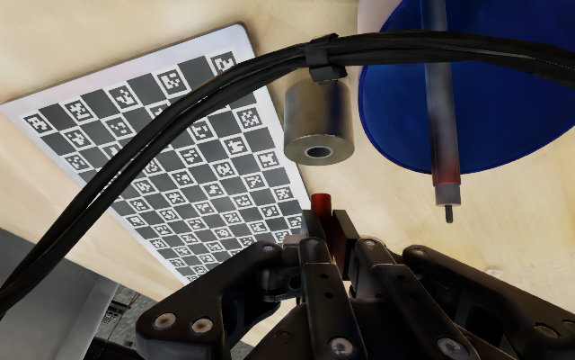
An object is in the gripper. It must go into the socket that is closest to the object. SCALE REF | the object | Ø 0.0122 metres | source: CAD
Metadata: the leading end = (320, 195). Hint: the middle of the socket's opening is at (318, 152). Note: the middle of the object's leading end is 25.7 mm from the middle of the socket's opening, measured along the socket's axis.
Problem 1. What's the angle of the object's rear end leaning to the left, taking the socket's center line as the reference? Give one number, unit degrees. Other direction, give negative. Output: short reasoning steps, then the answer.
Leading end at (320, 195)
10 mm back along its center line: (321, 212)
If it were straight, that would be at (321, 212)
The difference has a component of 0.0 px to the left
At about 1.74 px/mm, that's 0.0 / 1.74 = 0.0 mm
Its rear end leans asin(0.0 / 10) = 0° that way
So: 0
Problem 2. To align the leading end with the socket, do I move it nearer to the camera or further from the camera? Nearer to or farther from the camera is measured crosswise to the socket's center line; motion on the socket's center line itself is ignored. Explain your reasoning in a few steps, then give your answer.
Leading end at (320, 195), socket at (318, 152)
Gap along the axis ≈ 25.7 mm
Pushed straight in, it lands at (319, 155)
Its miss has a component of 3.4 px further from the camera
Scale that way ≈ 0.7 px/mm
Offset = 3.4 / 0.7 = 4.9 mm
So: Nearer
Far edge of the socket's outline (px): (318, 157)
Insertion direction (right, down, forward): [0.01, -0.94, 0.35]
